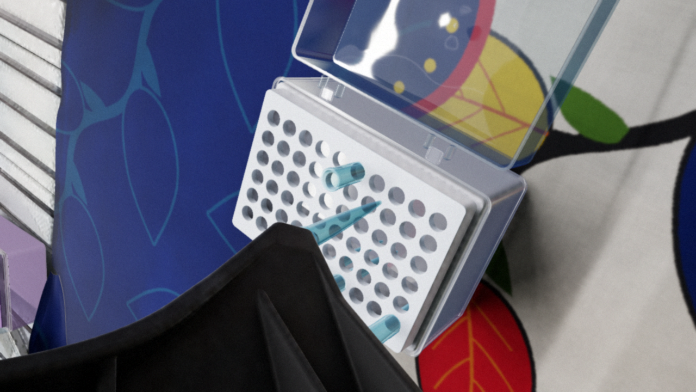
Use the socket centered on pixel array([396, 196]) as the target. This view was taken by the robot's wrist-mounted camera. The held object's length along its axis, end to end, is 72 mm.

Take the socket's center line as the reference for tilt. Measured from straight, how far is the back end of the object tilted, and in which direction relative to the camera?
7°, toward the camera
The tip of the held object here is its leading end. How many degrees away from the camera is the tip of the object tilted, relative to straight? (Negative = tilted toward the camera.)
7°
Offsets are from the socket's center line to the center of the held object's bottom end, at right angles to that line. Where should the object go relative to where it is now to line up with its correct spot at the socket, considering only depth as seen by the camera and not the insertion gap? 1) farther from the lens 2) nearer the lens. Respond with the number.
1
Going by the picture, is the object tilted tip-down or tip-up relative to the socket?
tip-up
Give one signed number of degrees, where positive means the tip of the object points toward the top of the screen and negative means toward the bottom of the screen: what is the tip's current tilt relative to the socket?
3
